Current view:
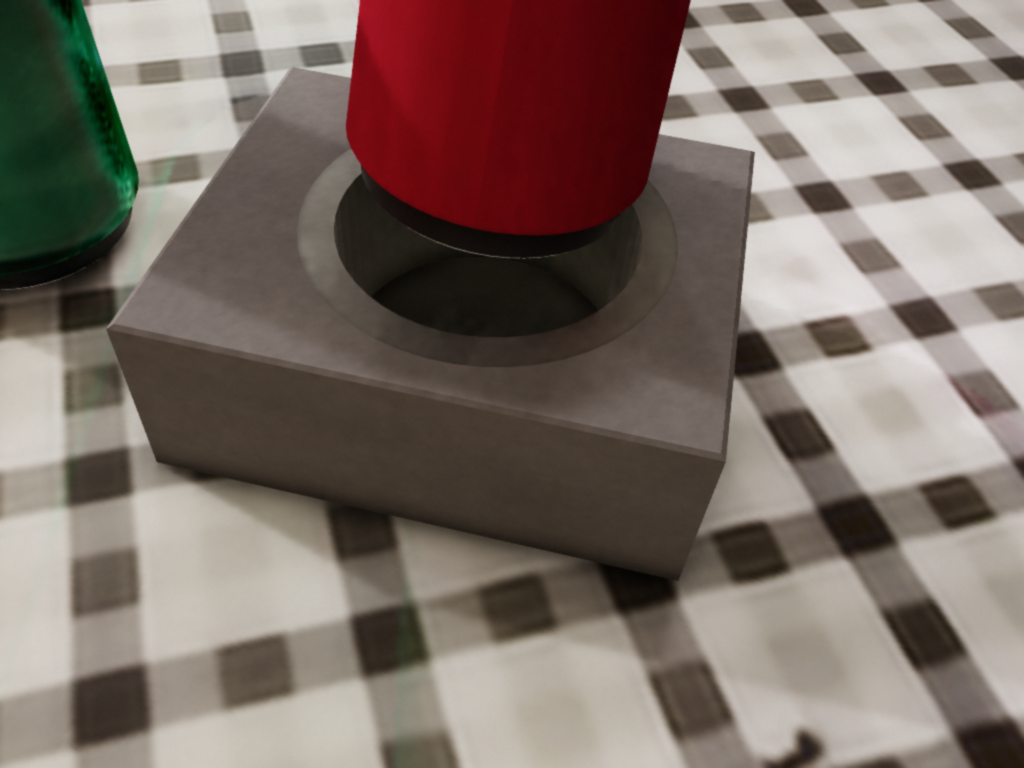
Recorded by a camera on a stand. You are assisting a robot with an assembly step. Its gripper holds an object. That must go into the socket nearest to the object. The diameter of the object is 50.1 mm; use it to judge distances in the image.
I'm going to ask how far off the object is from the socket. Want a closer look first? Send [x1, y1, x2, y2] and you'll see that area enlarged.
[210, 0, 720, 510]
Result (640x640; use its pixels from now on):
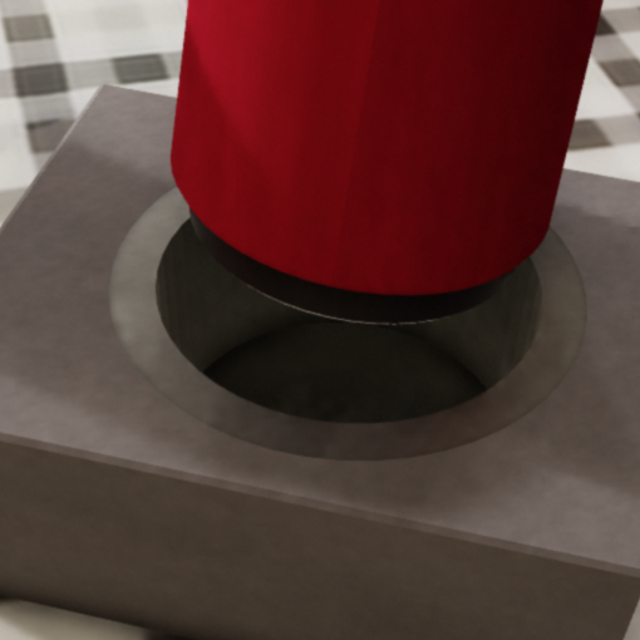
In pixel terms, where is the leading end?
(355, 227)
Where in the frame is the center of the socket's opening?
(350, 282)
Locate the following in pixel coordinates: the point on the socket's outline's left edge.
(157, 270)
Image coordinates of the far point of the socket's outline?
(357, 168)
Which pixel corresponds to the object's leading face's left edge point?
(190, 202)
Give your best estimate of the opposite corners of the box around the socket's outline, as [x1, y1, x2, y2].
[156, 168, 542, 423]
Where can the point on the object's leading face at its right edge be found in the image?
(515, 252)
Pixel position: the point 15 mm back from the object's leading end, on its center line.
(372, 126)
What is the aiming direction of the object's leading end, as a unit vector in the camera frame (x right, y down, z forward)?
[-0.16, 0.71, 0.69]
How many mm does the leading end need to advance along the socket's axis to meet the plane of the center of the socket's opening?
4 mm
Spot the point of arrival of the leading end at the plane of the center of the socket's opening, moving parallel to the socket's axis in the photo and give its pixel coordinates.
(353, 250)
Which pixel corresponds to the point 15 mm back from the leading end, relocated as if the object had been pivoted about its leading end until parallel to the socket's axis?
(360, 131)
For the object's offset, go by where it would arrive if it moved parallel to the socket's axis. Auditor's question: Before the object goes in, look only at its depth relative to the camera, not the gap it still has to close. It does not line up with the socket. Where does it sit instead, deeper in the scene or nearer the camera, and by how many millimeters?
Deeper in the scene, 7 mm
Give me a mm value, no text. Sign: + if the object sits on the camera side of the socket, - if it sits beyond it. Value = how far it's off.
-7
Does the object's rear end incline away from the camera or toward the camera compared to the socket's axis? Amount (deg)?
away, 5.7 degrees
